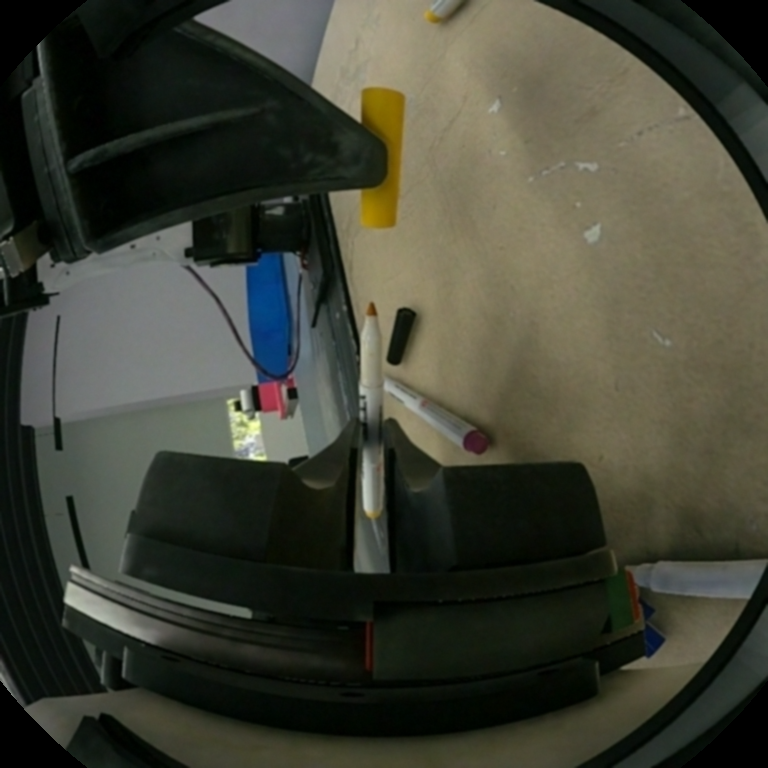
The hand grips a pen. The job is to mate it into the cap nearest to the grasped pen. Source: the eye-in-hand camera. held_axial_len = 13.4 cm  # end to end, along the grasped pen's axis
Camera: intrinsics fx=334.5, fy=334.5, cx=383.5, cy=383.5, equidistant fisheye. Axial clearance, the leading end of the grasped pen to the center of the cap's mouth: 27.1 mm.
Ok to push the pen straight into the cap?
Not yet. Tilt the pen's tail end 6° further from the camera, pivoting on its leading end. Shift the pen 1.7 mm to the right and 2.1 mm further from the camera. Then push it straight in.
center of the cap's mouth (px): (378, 223)
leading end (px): (371, 301)
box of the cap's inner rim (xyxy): [363, 219, 394, 228]
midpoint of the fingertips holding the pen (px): (373, 414)
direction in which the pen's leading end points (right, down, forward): [0.02, -0.79, -0.61]
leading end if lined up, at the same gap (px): (376, 299)
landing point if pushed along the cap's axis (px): (373, 225)
